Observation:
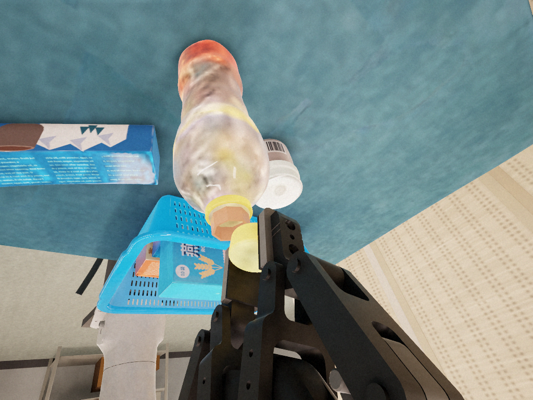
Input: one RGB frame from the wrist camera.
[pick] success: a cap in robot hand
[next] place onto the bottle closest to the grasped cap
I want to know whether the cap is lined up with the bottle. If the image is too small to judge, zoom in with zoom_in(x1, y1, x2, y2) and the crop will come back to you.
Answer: zoom_in(160, 140, 310, 290)
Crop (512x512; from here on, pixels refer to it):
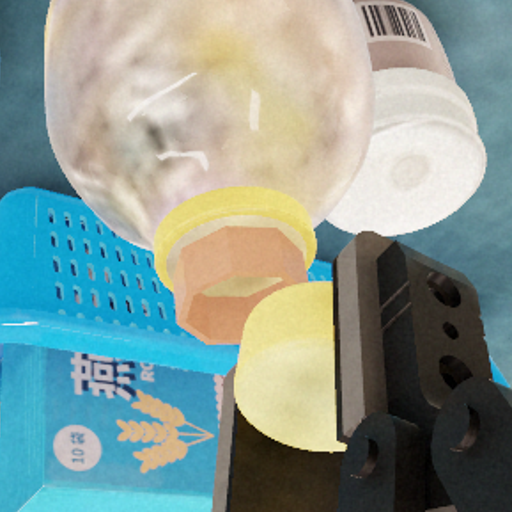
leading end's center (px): [328, 337]
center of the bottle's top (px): [244, 309]
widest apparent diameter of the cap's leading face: 169 px
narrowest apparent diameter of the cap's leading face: 113 px
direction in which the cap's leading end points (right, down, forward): [0.04, -0.65, 0.76]
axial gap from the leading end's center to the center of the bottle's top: 9.1 mm
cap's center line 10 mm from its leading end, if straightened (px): [339, 388]
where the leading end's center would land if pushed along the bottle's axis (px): [319, 294]
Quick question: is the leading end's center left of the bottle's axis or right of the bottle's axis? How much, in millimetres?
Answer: 13.6 mm right
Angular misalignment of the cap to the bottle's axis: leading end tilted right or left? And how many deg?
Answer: 13.5 degrees right
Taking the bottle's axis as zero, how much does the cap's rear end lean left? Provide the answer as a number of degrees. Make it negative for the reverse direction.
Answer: 13.5
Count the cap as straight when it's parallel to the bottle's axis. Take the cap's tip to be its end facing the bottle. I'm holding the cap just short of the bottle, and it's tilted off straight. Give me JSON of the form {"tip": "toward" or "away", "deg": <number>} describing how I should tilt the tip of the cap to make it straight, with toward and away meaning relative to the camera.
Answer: {"tip": "toward", "deg": 11.1}
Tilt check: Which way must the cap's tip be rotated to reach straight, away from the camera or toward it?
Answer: The tip must be rotated 11.1° toward the camera.
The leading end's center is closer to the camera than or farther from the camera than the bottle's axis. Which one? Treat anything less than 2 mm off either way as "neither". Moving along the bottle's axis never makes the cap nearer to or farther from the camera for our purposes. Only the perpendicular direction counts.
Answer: neither
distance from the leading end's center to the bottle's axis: 13.6 mm
